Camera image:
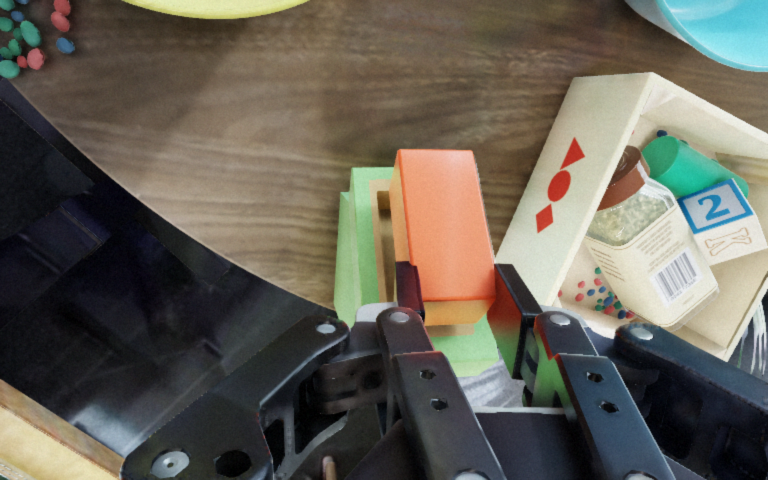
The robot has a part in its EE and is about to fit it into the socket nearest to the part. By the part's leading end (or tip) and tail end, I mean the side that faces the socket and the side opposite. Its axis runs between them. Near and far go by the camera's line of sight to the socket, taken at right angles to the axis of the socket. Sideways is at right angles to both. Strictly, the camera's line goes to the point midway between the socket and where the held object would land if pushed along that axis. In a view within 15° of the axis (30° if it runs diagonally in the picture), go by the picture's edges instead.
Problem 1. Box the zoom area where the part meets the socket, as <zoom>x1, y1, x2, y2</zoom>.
<zoom>320, 160, 570, 410</zoom>
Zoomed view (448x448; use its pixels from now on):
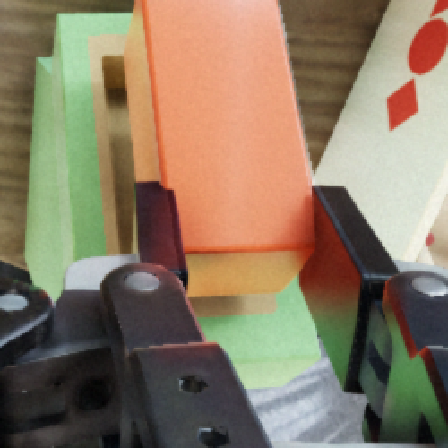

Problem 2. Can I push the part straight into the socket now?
No. Move the part 4.6 mm to the left and 1.9 mm away from the viewer. Then guide it straight in.

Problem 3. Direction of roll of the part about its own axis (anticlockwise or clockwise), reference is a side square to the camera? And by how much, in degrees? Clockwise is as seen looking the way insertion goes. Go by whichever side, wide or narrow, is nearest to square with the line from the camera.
32° anticlockwise
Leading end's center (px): [197, 167]
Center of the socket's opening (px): [176, 165]
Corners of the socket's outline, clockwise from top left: [101, 55], [222, 53], [260, 287], [123, 295]
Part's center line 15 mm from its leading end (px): [213, 137]
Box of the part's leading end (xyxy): [122, 52, 282, 299]
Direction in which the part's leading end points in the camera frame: [-0.14, 0.44, 0.89]
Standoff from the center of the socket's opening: 7.0 mm
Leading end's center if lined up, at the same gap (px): [182, 152]
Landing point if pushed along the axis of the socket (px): [192, 179]
